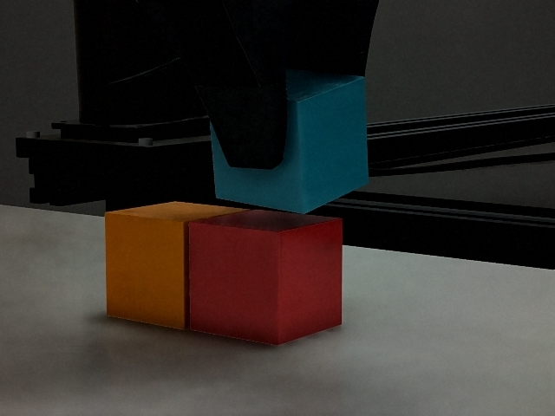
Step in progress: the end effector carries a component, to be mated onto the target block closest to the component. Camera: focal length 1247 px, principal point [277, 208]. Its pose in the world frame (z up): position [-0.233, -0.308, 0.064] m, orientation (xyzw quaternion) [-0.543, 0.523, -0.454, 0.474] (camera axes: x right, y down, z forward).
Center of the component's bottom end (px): [292, 191]
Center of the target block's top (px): [266, 219]
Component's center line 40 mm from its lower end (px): [286, 82]
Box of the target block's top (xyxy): [187, 208, 344, 231]
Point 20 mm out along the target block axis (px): [266, 164]
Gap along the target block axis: 10 mm
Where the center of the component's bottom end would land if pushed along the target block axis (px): [292, 218]
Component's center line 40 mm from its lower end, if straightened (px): [292, 80]
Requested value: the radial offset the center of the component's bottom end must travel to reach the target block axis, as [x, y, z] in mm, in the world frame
[-2.1, 9.4, 0.0]
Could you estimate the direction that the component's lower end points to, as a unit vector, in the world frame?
[0.17, -0.05, -0.98]
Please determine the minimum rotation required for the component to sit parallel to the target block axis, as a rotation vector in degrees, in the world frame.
[3, 10, 0]
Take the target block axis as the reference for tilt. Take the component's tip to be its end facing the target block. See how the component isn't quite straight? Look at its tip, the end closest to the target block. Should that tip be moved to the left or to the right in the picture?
Left
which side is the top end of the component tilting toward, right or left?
left
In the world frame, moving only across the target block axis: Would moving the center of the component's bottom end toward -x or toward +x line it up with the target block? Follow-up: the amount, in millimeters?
Can't tell exactly from this view: somewhere between 9 mm -x and 1 mm +x. I'd look again from closer, or from another side.
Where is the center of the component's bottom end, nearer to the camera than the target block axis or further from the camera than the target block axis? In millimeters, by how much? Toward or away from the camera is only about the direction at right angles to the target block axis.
Unclear from this view: probably between 3 mm nearer and 7 mm further. A closer look or another angle would help.
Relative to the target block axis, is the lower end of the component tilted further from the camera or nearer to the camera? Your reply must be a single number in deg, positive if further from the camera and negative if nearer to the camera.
+9.8
